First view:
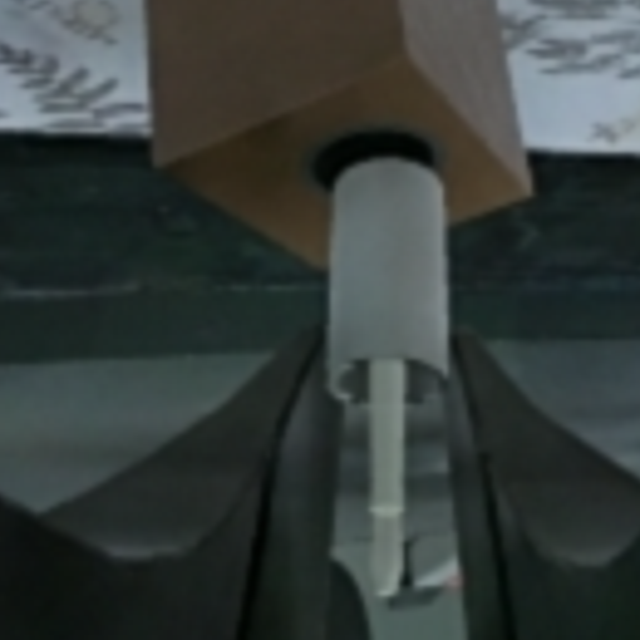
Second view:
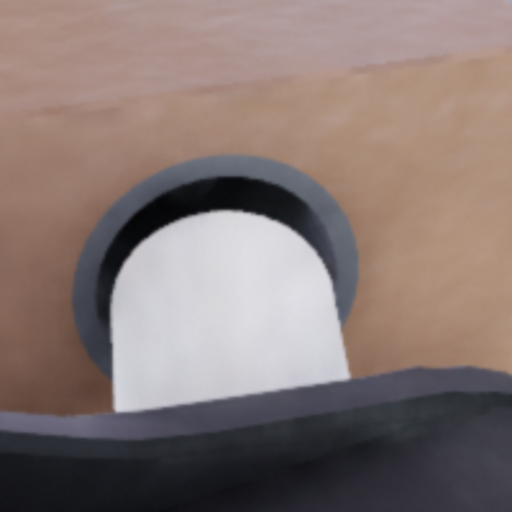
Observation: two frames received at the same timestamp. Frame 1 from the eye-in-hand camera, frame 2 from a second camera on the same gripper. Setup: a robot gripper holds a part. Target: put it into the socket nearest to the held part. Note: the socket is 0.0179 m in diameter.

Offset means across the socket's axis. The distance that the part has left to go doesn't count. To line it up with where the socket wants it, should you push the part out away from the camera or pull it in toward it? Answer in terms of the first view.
Push out
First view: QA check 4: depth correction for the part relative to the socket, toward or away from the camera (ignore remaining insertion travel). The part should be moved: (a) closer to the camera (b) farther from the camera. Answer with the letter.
b
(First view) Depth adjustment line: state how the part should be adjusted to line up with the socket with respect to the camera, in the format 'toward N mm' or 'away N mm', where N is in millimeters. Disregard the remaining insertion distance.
away 1.6 mm
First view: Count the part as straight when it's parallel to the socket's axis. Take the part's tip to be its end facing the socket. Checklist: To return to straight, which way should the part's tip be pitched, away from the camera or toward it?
The tip should be pitched 7.2° toward the camera.
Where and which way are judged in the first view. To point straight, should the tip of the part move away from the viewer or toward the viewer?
toward
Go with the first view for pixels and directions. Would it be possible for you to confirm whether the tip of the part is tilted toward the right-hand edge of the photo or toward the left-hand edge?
It is tilted toward the right-hand edge.
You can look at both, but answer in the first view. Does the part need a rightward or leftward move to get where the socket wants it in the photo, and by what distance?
Leftward, 1.7 mm
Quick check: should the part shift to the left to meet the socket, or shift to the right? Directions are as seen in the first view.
It should shift to the left.
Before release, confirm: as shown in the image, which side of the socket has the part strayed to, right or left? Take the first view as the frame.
Right
